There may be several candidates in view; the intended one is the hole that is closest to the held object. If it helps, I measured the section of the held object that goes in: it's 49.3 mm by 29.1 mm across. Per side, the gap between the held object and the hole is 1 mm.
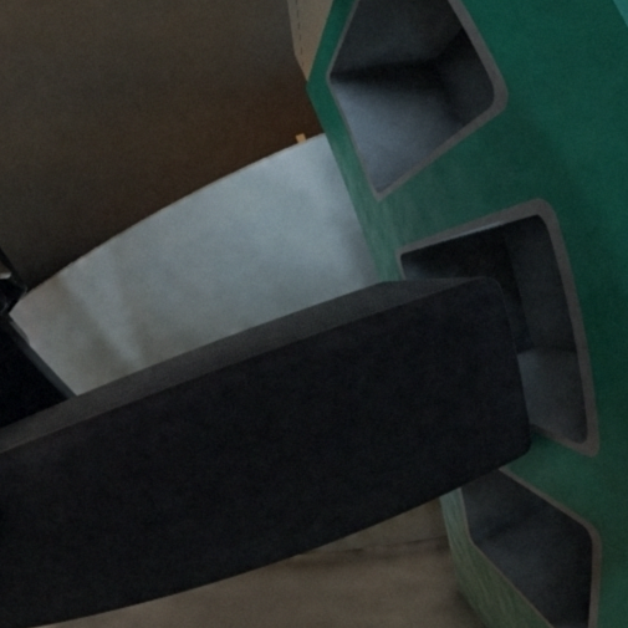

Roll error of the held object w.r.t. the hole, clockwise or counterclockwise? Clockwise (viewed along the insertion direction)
Clockwise
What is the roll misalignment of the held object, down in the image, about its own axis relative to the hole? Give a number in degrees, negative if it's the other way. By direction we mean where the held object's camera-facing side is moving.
2
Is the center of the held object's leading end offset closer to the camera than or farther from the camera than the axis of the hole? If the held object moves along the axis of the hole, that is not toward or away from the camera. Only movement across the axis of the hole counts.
Farther
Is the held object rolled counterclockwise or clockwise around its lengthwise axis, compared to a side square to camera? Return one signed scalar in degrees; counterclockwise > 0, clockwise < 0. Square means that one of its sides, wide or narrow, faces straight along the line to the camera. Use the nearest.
-16
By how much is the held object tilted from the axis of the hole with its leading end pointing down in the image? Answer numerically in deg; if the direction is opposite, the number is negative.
-1
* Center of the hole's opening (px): (475, 325)
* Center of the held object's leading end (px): (452, 347)
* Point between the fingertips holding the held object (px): (38, 495)
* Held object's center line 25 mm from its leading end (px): (334, 393)
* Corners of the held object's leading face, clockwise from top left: (389, 280), (505, 272), (539, 451), (420, 388)
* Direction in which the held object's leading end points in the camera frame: [0.94, -0.35, 0.02]
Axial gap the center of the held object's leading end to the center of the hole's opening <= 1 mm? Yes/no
Yes
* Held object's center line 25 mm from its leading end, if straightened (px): (334, 391)
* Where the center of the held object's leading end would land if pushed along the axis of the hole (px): (455, 346)
